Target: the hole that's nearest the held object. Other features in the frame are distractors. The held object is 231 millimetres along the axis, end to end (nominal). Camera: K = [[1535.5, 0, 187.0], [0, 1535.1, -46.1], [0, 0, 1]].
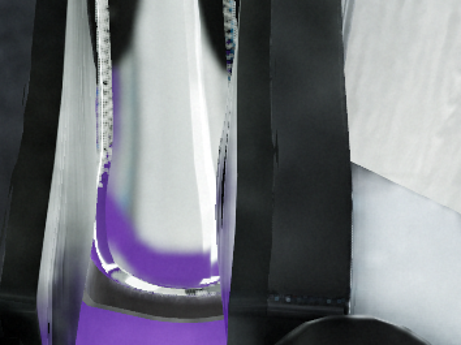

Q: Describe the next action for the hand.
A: It's lined up and straight, so slide it straight in.
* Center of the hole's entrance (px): [182, 270]
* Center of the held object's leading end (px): [182, 265]
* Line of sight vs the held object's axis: 20°
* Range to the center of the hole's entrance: 17.7 cm
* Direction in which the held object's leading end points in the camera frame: [0.01, 0.52, 0.86]
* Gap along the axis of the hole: 2 mm
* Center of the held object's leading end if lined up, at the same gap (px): [181, 264]
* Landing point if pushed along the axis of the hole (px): [183, 271]
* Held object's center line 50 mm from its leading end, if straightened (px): [165, 75]
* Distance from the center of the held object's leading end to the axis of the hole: 0 mm
